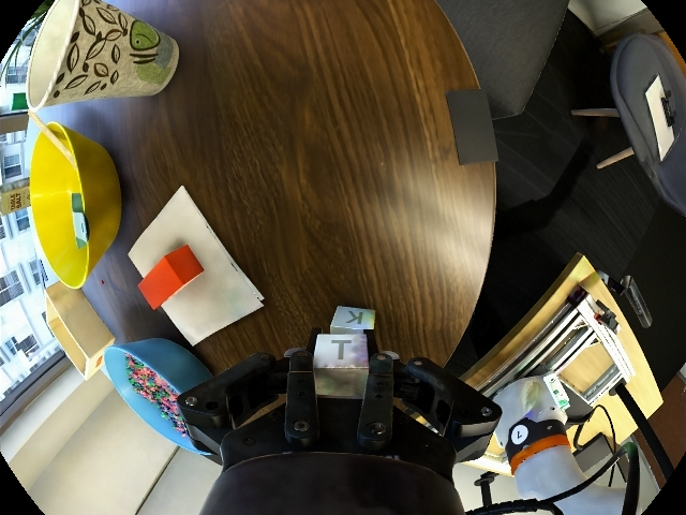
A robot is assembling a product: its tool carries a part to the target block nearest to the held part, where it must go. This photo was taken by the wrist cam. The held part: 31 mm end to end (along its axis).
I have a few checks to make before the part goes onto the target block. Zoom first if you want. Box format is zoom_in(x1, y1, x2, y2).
zoom_in(300, 250, 450, 400)
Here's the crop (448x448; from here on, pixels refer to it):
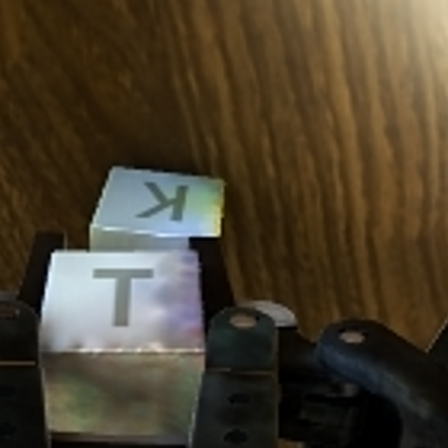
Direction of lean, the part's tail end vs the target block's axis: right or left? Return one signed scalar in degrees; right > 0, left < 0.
8
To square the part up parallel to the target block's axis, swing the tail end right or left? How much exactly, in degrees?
left, 8°
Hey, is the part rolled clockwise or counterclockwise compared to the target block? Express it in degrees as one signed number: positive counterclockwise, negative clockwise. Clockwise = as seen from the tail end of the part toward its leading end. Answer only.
3
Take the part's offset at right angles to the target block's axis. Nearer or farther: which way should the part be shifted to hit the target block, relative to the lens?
Farther
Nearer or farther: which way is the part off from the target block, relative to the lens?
Nearer
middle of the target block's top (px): [150, 283]
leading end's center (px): [125, 305]
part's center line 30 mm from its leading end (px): [120, 407]
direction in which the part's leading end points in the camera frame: [0.03, -0.33, 0.95]
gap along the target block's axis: 1.98 cm
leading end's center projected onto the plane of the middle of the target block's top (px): [140, 251]
